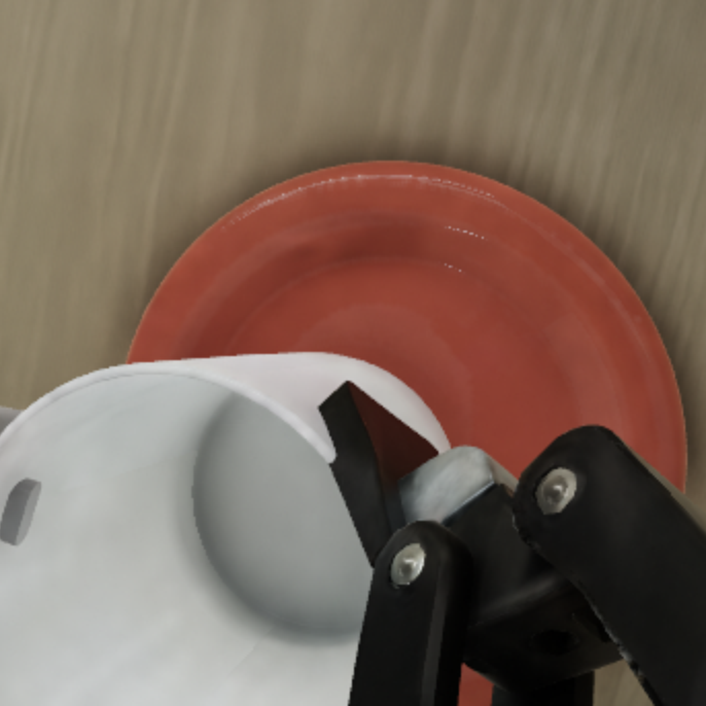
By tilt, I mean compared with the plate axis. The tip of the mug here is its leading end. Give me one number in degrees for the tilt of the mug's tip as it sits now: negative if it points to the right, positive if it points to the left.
-4°
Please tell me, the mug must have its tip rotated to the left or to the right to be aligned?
To the left.
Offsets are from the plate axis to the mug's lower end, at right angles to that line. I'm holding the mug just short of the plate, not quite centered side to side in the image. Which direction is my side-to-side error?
Leftward.
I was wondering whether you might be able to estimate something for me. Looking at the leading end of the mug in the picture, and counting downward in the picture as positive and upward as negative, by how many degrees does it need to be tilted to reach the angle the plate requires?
-2°
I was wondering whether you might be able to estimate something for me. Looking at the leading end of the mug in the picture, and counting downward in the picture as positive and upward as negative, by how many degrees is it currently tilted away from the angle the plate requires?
+2°
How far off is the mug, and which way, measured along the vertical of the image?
8 mm toward the bottom
